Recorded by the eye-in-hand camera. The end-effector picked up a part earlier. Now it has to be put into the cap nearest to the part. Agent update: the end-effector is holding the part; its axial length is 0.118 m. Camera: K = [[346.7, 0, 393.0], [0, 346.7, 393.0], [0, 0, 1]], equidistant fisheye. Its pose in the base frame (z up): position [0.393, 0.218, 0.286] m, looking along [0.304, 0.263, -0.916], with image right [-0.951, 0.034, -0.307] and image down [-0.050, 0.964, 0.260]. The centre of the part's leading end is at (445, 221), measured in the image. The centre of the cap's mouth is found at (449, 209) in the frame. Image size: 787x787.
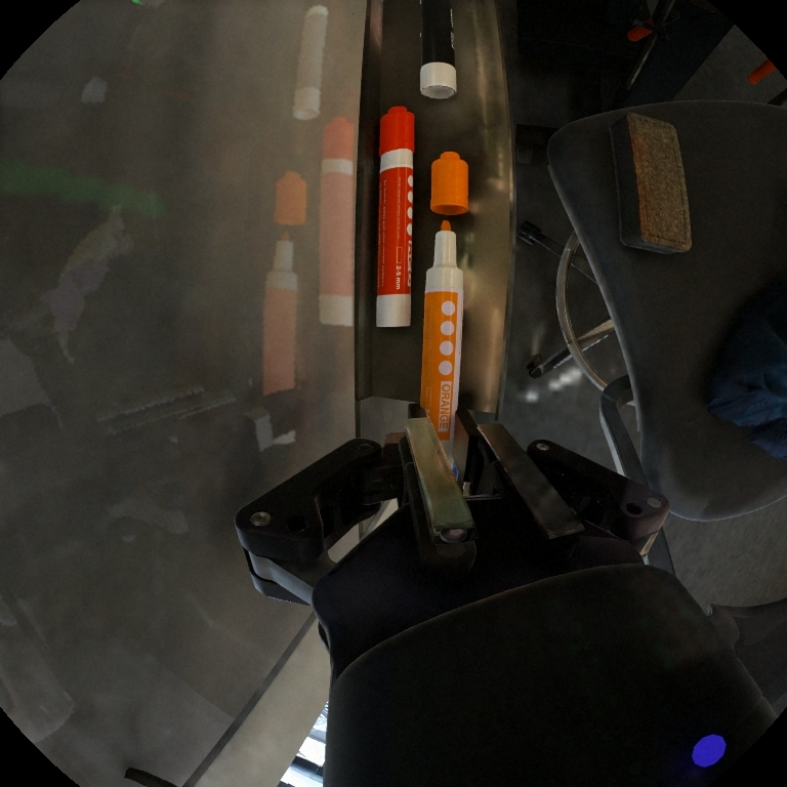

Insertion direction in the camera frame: [0.03, -0.97, -0.22]
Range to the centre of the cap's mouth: 17.5 cm
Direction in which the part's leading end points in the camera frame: [0.03, -0.99, -0.12]
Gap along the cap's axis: 7 mm
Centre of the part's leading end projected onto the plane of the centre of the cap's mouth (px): (446, 207)
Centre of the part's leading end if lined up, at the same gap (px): (449, 223)
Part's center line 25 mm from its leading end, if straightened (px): (445, 272)
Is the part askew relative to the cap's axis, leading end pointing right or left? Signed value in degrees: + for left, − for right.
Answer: 1
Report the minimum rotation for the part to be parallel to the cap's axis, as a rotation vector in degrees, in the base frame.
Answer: [-6, 0, -2]
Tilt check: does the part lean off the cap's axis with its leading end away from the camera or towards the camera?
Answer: Away
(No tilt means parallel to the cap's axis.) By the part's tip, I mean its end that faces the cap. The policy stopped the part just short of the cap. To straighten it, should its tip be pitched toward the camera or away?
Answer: Its tip should be pitched toward the camera.
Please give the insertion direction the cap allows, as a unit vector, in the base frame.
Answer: [-0.04, -1.00, -0.06]
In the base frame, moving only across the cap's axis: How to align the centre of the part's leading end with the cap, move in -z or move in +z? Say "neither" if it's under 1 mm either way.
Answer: -z
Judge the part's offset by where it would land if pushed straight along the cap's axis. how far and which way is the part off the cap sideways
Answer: 2 mm left
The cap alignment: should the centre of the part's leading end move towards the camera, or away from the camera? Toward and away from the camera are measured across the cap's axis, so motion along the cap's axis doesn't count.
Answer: Away
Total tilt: 6 degrees
